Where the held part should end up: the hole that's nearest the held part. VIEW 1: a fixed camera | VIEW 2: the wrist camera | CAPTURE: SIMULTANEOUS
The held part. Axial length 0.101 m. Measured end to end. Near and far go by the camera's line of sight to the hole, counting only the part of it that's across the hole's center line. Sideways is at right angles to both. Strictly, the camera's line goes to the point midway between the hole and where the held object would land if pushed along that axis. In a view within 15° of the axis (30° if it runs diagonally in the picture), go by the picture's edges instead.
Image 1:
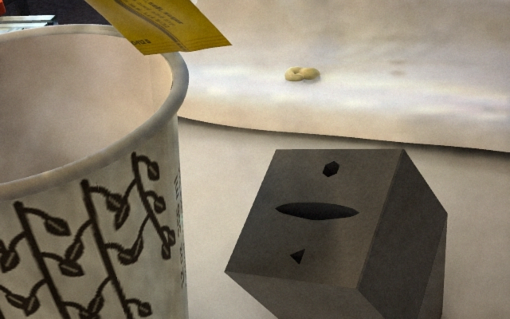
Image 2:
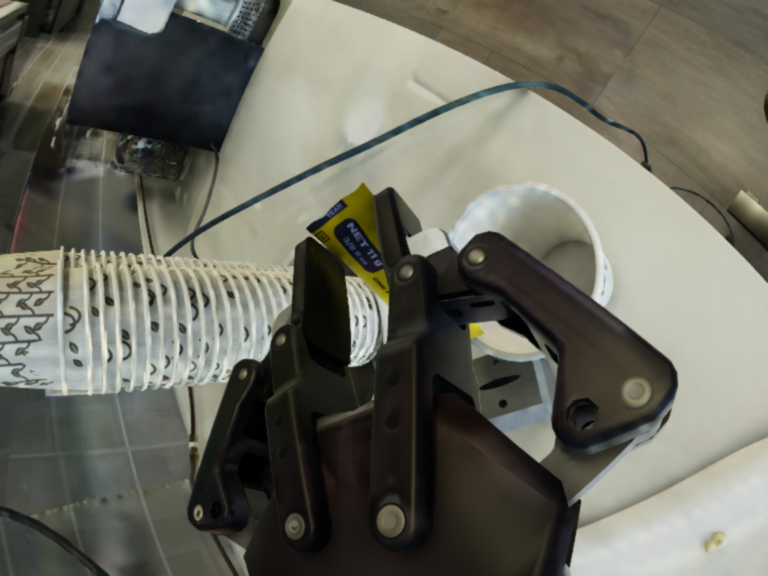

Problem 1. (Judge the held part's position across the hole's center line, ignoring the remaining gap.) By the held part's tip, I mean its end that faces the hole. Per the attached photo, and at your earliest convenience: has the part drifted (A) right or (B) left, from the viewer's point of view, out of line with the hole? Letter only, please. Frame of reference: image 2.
A
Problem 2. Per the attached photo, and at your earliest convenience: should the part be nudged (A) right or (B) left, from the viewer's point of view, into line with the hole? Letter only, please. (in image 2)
B
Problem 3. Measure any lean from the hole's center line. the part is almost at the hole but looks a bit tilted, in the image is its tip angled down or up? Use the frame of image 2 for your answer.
its tip is angled down.
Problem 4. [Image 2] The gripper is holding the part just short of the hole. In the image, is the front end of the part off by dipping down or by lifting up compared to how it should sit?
down
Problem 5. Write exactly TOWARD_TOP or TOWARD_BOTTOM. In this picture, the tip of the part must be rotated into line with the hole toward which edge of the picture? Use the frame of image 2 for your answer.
TOWARD_TOP
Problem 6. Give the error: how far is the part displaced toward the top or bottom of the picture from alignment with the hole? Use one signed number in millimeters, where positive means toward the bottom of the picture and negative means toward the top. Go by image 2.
+3 mm
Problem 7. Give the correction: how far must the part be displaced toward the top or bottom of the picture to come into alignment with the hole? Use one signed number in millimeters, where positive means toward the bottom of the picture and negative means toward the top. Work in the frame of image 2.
-3 mm
